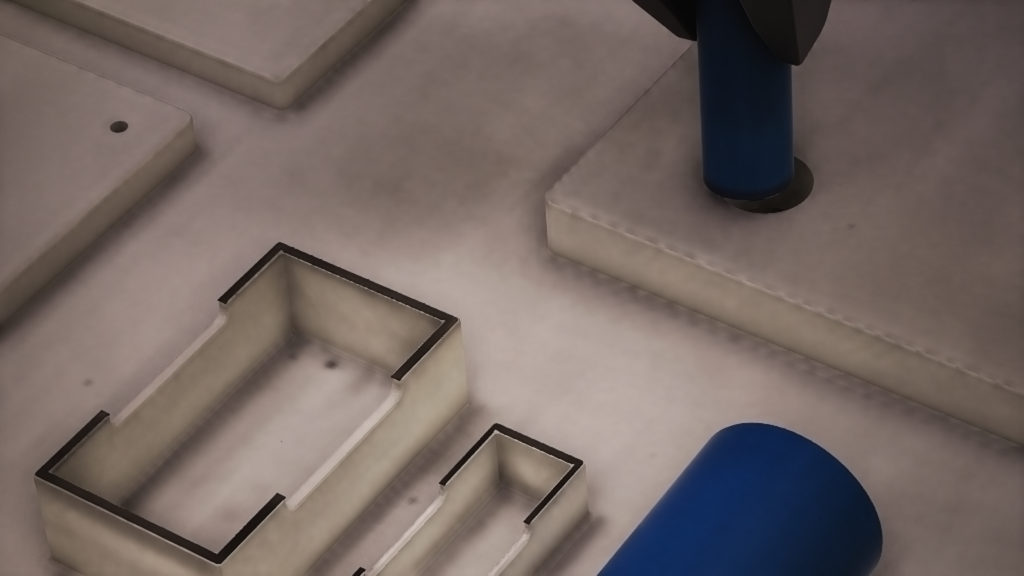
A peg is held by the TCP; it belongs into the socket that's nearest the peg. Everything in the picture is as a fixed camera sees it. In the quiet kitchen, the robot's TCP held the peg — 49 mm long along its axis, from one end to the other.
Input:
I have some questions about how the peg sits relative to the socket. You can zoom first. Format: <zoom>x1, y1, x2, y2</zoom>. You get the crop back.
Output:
<zoom>550, 0, 920, 370</zoom>
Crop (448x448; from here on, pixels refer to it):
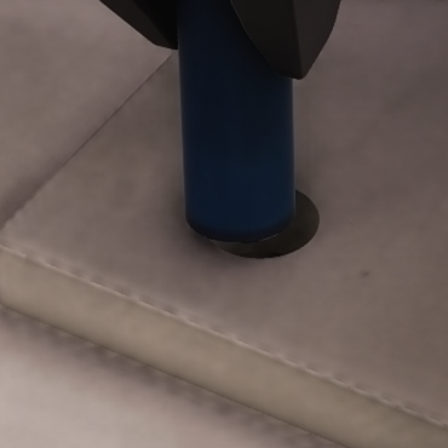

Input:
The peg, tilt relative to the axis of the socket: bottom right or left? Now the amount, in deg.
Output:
Right, 1 degree

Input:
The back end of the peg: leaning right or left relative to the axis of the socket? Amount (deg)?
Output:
Left, 1 degree

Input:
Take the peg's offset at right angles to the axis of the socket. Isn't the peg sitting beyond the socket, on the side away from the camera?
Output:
No

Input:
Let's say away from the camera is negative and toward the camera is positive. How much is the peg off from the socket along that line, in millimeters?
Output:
+1.4 mm

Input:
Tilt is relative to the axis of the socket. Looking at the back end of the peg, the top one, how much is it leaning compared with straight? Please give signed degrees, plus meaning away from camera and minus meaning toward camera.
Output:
+8°

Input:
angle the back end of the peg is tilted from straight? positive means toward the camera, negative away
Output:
-8°

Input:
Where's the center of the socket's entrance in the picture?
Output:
[260, 219]

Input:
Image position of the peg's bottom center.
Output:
[240, 215]

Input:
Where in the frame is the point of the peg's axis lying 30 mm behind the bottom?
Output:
[234, 35]

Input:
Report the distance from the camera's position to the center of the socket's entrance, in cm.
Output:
58.9 cm

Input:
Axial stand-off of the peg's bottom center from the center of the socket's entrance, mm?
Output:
2.1 mm

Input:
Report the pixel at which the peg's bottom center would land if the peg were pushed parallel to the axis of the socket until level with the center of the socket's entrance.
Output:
[240, 226]
